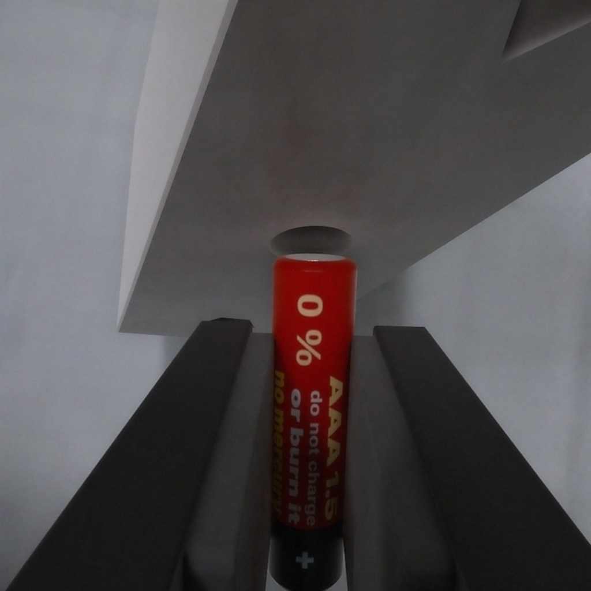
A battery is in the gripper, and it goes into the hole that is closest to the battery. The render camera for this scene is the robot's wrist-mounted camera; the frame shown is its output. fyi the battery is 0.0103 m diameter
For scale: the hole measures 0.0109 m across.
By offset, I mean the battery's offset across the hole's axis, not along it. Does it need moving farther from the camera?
Yes.
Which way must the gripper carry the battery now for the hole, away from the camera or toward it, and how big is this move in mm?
Away from the camera, 2.9 mm.
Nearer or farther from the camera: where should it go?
farther
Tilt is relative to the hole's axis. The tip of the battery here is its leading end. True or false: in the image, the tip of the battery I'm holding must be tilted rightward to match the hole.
False
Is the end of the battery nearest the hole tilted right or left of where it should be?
right
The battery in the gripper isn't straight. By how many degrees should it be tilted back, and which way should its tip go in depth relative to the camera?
30°, tip away from the camera
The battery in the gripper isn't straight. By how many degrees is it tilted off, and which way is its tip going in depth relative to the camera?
30°, tip toward the camera
